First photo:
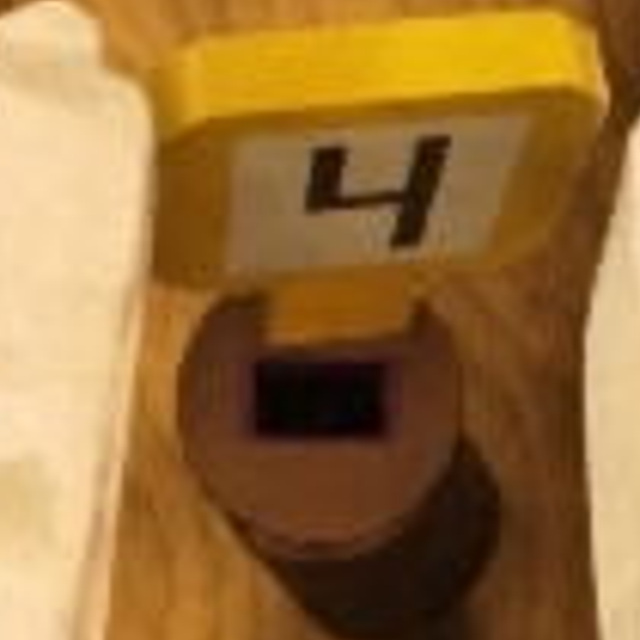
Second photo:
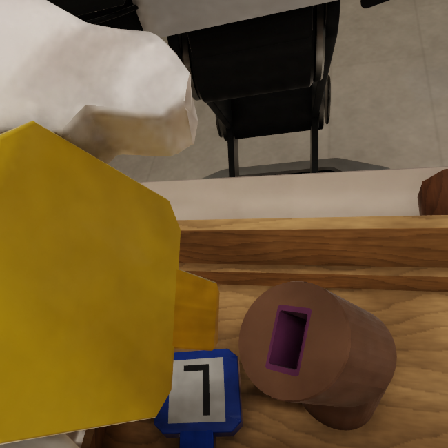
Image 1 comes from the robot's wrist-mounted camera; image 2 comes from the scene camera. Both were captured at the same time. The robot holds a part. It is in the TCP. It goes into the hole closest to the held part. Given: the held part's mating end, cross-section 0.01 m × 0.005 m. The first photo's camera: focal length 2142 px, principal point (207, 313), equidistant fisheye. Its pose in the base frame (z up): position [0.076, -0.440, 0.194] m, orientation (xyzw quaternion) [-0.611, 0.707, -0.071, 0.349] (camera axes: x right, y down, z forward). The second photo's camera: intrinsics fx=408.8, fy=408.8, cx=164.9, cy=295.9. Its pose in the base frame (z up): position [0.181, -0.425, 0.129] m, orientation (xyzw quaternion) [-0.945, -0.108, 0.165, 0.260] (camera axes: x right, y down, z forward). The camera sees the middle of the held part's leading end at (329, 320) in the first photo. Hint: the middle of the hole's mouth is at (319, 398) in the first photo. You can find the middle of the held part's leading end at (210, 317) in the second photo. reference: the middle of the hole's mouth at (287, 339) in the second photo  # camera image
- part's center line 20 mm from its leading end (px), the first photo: (355, 203)
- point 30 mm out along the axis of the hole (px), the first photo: (322, 341)
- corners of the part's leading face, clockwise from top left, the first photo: (264, 300), (387, 287), (395, 339), (271, 352)
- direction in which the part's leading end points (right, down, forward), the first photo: [-0.03, 0.37, 0.93]
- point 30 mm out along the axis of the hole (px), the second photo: (188, 309)
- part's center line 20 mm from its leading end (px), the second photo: (125, 301)
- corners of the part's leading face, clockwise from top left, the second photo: (200, 289), (223, 288), (220, 348), (197, 346)
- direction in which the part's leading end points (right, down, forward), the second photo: [0.57, 0.14, 0.81]
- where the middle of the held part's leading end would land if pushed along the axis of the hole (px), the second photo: (296, 343)
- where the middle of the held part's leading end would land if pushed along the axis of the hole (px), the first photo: (325, 374)
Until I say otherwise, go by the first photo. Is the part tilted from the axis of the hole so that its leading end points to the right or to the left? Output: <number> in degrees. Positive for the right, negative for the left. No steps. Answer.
-4
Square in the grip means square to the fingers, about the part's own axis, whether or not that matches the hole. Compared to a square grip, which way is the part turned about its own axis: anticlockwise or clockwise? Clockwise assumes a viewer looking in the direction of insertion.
anticlockwise
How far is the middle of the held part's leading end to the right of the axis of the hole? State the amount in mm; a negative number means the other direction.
1
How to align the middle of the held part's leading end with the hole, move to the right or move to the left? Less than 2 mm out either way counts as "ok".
ok
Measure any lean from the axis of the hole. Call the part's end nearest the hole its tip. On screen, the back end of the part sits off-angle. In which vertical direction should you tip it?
Down
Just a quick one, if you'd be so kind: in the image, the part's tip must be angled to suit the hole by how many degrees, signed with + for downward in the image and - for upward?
-12°
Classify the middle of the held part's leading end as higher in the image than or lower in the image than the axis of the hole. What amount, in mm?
2 mm higher
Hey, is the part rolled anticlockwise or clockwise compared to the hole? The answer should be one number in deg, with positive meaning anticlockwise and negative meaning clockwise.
9
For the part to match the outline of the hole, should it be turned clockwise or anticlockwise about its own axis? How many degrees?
9 degrees clockwise
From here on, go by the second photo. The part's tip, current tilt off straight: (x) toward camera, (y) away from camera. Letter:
y
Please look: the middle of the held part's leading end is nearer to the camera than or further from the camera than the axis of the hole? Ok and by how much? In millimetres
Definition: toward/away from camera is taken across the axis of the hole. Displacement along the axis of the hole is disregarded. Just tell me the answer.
2 mm nearer
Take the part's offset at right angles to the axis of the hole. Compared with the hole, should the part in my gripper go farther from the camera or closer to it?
It should go farther from the camera.
